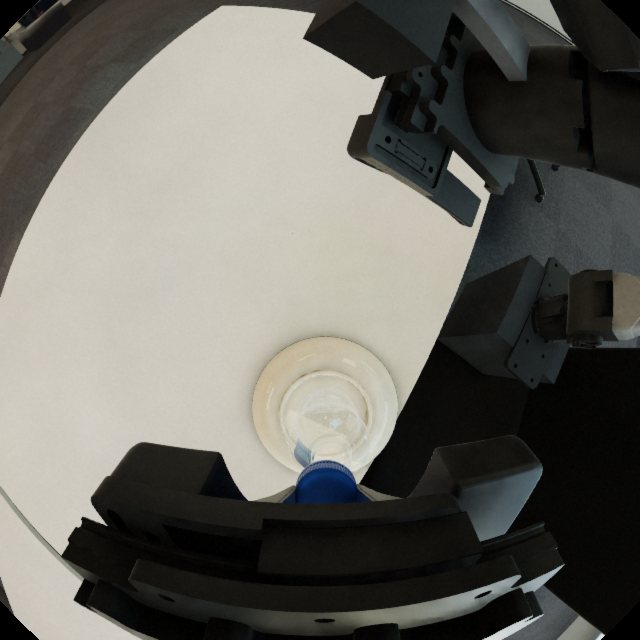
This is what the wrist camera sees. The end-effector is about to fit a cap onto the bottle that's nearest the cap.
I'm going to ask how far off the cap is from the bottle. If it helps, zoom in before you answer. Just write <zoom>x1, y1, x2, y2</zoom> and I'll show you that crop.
<zoom>280, 430, 380, 530</zoom>
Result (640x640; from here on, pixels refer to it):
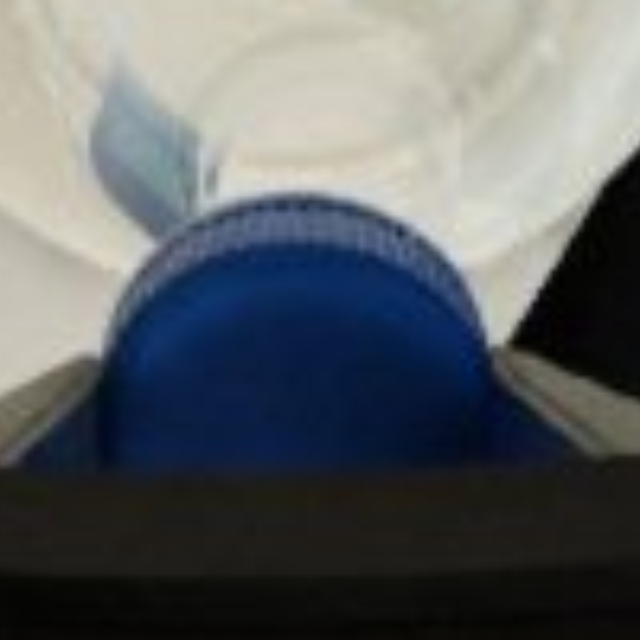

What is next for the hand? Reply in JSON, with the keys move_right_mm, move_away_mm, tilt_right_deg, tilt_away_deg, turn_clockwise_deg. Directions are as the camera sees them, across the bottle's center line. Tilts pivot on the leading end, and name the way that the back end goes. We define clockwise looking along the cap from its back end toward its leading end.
{"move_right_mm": 3.8, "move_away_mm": 1.1, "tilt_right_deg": 1, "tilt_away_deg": 8, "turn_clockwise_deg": 0}

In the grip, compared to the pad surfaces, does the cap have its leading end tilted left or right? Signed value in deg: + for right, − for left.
1.0
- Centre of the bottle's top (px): [328, 219]
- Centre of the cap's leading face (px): [296, 366]
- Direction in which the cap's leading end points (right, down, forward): [0.03, 0.23, 0.97]
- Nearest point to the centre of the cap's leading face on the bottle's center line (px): [342, 374]
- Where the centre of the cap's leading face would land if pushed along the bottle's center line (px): [290, 212]
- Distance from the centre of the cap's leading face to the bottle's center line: 4 mm
